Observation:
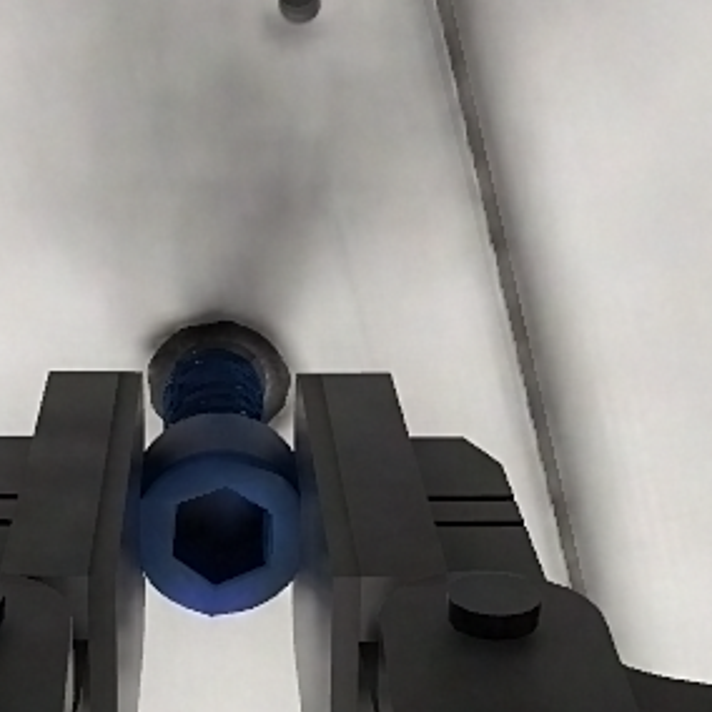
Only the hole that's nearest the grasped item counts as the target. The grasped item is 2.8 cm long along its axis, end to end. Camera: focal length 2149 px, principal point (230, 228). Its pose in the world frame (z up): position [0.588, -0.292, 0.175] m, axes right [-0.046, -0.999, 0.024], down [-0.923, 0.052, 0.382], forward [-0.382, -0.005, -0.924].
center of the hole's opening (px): (217, 383)
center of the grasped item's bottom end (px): (213, 392)
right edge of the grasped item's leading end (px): (262, 390)
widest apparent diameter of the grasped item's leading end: 99 px
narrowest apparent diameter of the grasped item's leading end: 91 px
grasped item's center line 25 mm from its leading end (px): (220, 518)
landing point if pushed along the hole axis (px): (213, 386)
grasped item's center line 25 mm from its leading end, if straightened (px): (219, 548)
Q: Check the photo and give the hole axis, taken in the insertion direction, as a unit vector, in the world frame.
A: [0.00, 0.00, -1.00]
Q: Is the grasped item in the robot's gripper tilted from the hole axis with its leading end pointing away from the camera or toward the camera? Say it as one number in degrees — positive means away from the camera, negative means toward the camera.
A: 5.6
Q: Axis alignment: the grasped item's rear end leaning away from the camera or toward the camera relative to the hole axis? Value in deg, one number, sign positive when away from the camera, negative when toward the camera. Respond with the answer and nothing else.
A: -5.6
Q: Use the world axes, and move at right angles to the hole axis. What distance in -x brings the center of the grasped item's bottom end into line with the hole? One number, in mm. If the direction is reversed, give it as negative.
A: -0.2
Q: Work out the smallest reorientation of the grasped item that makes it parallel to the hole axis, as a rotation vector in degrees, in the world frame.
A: [0, -6, 0]
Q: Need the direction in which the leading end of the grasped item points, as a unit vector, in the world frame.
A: [-0.10, 0.01, -1.00]
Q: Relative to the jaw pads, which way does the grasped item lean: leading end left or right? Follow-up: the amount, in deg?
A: left, 0.9°
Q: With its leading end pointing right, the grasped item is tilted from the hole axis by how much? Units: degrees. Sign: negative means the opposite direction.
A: -0.4
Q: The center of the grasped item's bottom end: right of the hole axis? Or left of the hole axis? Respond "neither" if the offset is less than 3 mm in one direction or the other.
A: neither
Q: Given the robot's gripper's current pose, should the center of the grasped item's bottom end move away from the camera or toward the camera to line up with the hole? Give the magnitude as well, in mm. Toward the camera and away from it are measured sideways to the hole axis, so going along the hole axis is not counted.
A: toward, 0.2 mm
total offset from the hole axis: 0.5 mm
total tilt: 5.6°
